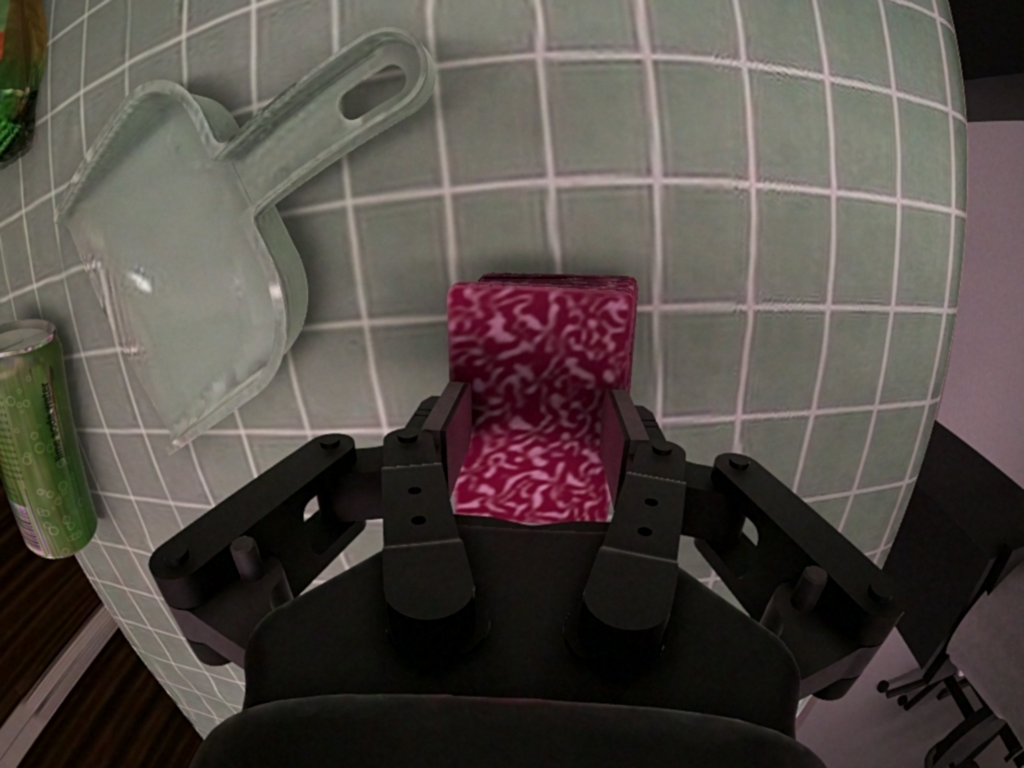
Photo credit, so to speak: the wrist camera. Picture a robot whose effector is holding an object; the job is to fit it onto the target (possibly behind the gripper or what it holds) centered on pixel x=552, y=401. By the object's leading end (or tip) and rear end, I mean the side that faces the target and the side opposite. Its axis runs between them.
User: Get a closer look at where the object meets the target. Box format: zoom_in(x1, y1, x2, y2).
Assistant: zoom_in(320, 180, 790, 650)
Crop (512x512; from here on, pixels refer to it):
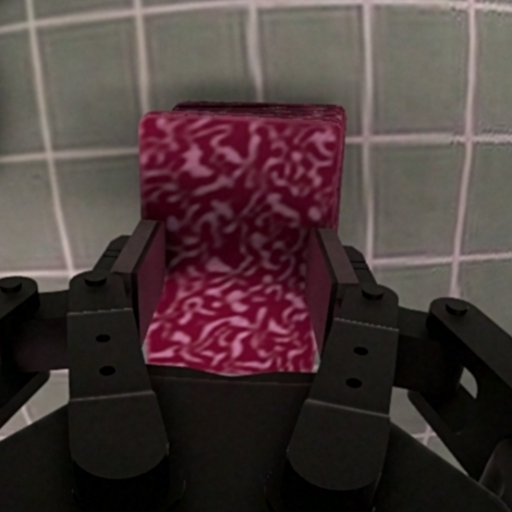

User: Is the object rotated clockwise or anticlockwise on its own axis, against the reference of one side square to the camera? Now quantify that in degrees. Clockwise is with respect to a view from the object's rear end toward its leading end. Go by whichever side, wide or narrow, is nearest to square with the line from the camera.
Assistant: 1° clockwise

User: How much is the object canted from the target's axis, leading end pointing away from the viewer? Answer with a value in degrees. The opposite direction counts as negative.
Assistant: -1

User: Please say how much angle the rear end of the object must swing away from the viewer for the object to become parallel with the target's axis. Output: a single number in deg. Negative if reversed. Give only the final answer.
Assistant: -1

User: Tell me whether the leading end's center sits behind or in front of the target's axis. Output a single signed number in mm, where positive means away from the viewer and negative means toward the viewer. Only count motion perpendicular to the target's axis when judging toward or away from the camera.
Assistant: -3

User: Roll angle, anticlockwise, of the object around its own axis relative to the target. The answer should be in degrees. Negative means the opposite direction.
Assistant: -1

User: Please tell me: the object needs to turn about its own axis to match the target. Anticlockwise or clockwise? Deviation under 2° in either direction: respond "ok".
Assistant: ok

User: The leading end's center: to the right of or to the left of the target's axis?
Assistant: left

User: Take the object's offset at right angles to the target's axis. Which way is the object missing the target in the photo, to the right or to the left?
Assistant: It's missing it to the left.

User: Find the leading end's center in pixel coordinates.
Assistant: [236, 257]

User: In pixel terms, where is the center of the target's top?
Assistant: [253, 241]

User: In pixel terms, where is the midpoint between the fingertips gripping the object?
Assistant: [235, 261]

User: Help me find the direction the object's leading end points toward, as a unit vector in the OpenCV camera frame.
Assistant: [0.06, -0.39, 0.92]

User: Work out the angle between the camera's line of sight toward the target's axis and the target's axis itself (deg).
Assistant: 24

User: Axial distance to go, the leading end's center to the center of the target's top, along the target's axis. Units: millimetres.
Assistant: 19 mm

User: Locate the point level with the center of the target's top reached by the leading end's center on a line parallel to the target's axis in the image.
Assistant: [236, 232]

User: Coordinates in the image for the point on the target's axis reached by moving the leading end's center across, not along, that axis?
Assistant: [254, 266]

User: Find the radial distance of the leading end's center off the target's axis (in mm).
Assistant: 6
